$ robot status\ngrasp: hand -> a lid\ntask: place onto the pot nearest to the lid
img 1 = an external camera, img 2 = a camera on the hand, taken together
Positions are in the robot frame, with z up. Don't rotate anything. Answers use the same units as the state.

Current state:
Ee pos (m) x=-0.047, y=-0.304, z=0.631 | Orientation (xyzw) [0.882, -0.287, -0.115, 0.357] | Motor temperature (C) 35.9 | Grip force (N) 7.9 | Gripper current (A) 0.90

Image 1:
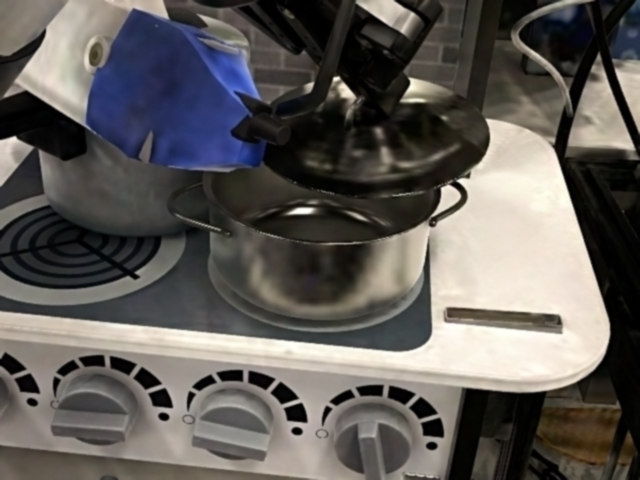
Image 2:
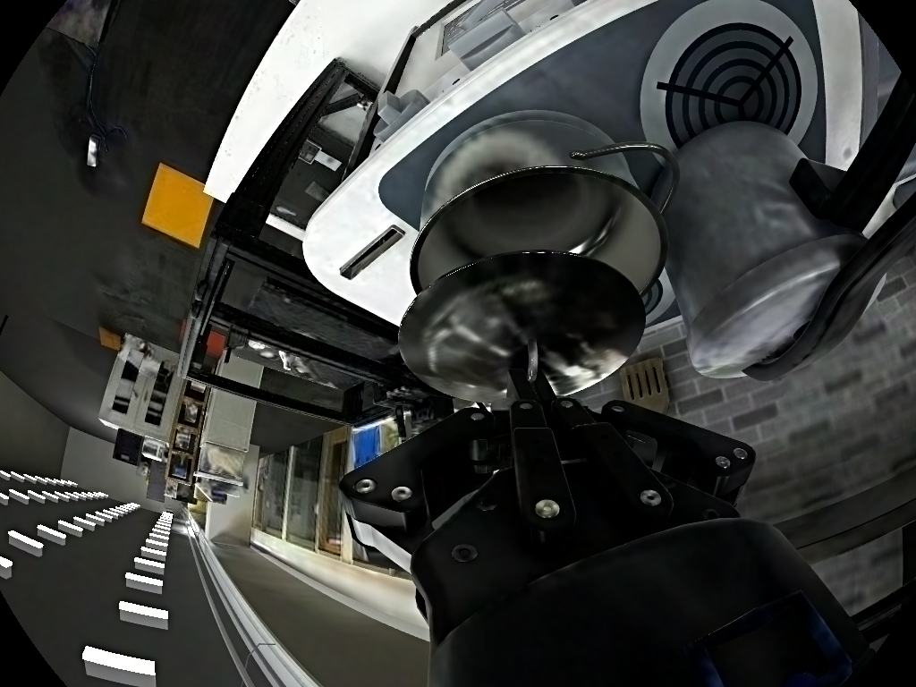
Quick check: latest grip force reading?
7.9 N

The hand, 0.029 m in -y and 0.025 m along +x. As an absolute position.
x=-0.022, y=-0.333, z=0.631

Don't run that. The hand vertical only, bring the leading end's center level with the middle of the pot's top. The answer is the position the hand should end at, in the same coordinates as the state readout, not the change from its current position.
x=-0.047, y=-0.304, z=0.609
